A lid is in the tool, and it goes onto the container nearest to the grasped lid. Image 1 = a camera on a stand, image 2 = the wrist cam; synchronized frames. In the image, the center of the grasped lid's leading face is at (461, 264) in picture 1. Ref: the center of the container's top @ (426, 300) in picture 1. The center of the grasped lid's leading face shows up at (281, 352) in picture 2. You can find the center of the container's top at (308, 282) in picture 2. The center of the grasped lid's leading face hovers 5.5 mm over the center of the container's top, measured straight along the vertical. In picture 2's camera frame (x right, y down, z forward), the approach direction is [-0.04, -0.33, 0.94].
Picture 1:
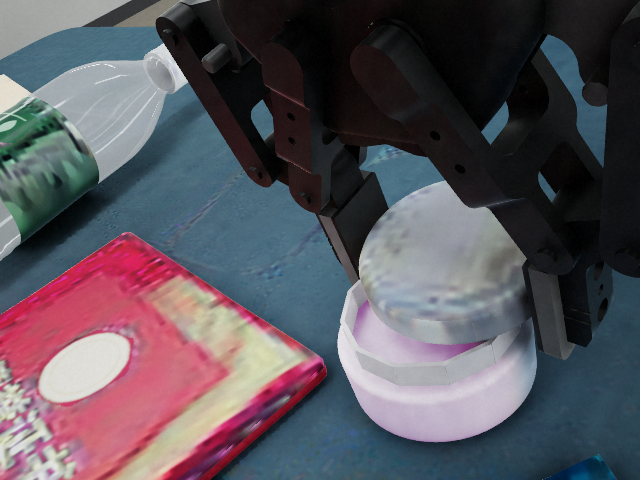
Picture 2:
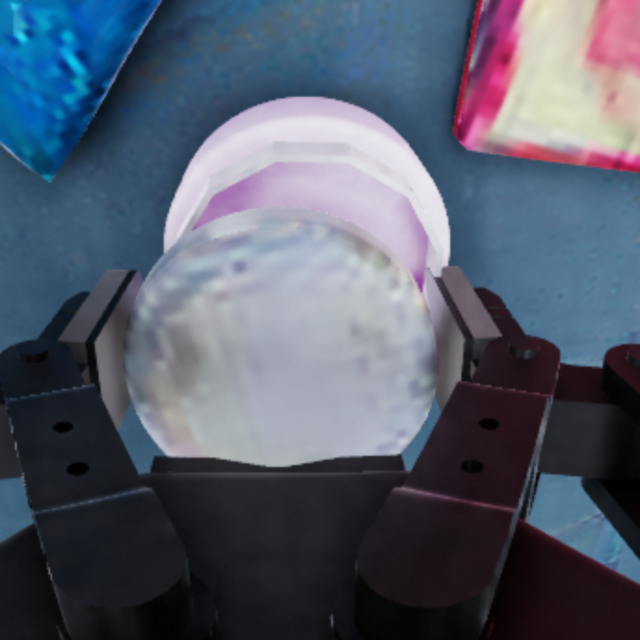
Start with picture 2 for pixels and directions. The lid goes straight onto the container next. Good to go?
Not yet. Swing the lid's back end 6.2° further from the camera, pivoting on its leading end. Shift the lid 5.9 mm to the right and 12.6 mm nearer to the camera. Then push it straight on.
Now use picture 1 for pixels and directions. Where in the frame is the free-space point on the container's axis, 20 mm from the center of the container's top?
(413, 248)
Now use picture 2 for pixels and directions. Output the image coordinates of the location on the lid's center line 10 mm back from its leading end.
(280, 377)
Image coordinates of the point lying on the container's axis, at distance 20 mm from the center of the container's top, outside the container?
(312, 337)
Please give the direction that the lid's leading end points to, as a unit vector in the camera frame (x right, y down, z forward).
[-0.03, -0.22, 0.97]
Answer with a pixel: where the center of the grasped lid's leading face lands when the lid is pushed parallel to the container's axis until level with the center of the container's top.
(280, 337)
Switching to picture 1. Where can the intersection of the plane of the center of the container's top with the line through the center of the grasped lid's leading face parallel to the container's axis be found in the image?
(464, 278)
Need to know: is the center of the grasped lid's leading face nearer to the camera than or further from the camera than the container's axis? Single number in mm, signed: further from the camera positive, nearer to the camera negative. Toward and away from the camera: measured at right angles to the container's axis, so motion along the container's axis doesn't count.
+6.1
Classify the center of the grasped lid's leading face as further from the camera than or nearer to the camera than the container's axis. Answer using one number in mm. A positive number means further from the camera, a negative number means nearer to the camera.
+6.1
